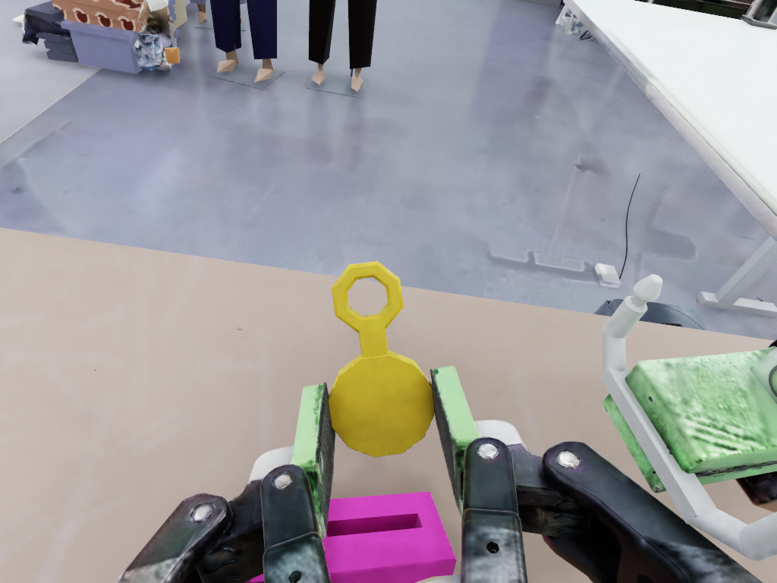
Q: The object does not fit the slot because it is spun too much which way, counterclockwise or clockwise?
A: clockwise
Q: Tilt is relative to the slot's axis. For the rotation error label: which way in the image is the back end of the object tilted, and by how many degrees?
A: Left, 16°
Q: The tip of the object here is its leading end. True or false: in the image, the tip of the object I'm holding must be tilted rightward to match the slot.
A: False
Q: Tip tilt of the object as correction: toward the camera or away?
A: As correction, the tip should be tilted 11° away from the camera.
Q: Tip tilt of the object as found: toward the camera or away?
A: As found, the tip is tilted 11° toward the camera.
